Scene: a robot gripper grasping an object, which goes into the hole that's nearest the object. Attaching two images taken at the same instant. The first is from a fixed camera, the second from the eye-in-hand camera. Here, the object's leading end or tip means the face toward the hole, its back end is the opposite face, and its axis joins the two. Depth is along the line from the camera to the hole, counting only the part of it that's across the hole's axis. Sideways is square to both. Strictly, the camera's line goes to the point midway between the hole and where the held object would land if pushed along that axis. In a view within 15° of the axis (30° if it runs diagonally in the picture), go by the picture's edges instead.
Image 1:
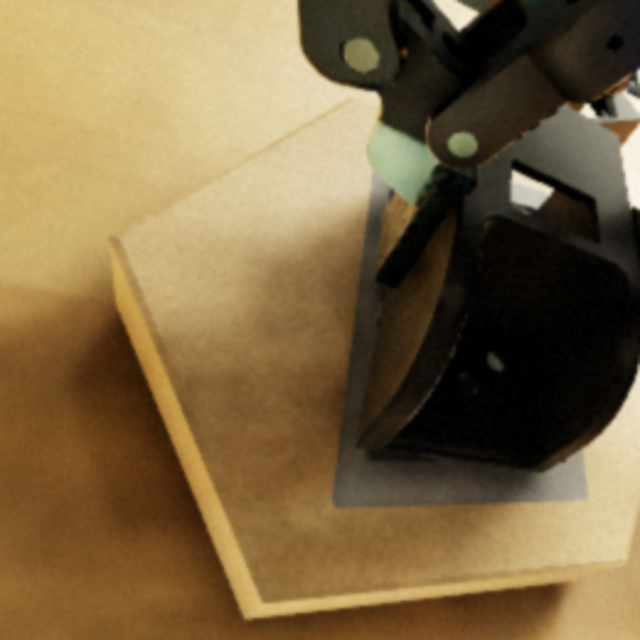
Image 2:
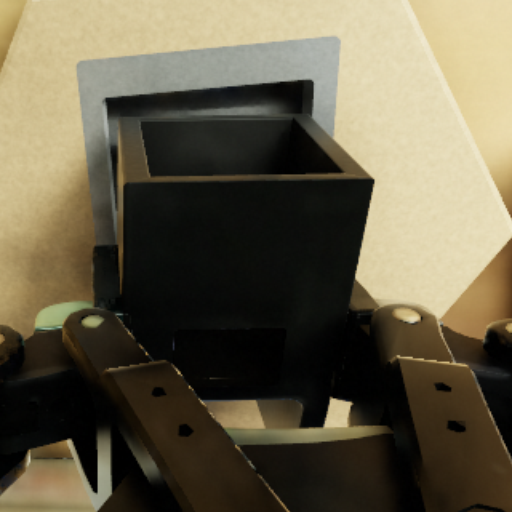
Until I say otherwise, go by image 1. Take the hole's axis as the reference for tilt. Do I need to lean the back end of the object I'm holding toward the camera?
Yes.
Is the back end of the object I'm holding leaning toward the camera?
No.
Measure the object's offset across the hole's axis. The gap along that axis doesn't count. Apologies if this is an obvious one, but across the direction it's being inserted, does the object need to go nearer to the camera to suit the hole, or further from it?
further
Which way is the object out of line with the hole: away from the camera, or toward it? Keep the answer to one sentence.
It is out of line toward the camera.
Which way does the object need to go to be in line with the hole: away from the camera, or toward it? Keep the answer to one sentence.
It needs to go away from the camera.
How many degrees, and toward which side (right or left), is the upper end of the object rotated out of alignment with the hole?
3.1° to the right
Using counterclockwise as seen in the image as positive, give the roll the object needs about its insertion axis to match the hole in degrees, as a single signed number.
5.3
